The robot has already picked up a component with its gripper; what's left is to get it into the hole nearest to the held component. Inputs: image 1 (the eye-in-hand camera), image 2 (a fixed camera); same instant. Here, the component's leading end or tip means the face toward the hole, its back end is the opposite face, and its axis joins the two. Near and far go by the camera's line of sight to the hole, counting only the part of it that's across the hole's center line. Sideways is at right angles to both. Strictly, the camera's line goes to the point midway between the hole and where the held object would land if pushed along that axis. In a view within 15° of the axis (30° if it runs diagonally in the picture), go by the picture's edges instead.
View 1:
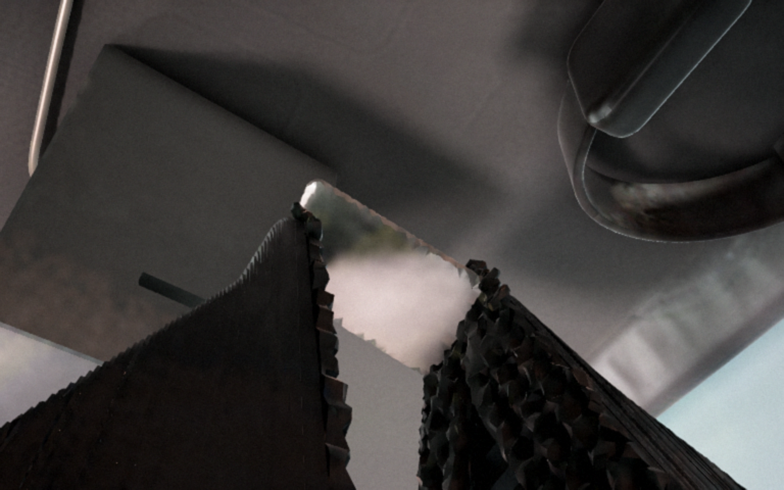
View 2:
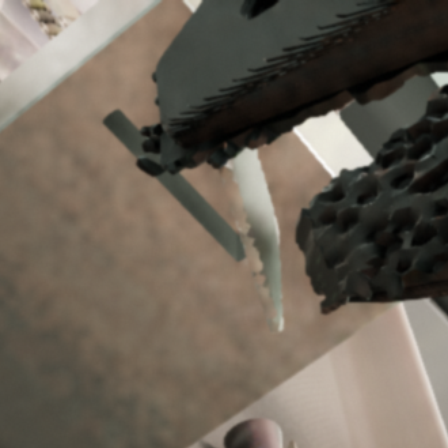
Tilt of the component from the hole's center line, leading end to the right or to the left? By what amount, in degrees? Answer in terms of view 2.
left, 2 degrees
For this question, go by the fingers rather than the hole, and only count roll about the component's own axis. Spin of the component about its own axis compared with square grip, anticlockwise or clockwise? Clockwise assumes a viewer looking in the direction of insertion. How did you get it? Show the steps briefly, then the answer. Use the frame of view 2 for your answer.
Across its leading end, its midline runs from (242, 143) to (255, 141)
Square in the fingers, that would run from (244, 145) to (254, 139)
So it's rolled about 25° clockwise
Final answer: clockwise
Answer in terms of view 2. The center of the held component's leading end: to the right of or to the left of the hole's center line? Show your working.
Leading end at (249, 142), hole at (180, 189)
Gap along the axis ≈ 32.1 mm
Pushed straight in, it lands at (248, 58)
Its miss has a component of 59.2 px to the right
Scale that way ≈ 6.59 px/mm
Offset = 59.2 / 6.59 = 9.0 mm
Final answer: right
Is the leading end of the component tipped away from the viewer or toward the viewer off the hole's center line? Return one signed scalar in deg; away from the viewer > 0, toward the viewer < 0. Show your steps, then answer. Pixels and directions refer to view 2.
Leading end at (249, 142)
20 mm back along its center line: (251, 255)
If it were straight, that would be at (249, 214)
The difference has a component of 43.2 px away from the viewer
At about 8.02 px/mm, that's 43.2 / 8.02 = 5.4 mm
Its back end leans asin(5.4 / 20) = 16° that way, so its leading end points toward the viewer
Final answer: -16
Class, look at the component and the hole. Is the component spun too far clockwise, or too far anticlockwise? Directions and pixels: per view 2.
clockwise
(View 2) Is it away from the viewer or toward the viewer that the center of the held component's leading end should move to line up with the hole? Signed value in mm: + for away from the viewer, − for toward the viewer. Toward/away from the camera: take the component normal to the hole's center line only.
22.4
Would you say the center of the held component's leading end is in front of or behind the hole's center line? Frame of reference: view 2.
in front
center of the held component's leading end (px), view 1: (348, 328)
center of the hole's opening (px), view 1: (217, 312)
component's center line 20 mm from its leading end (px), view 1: (399, 226)
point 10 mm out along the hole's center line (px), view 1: (242, 282)
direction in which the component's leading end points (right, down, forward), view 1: [-0.39, 0.78, 0.49]
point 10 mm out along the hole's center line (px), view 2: (177, 217)
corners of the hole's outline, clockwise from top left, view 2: (100, 120), (117, 107), (254, 251), (238, 263)
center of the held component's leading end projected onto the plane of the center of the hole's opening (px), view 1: (246, 426)
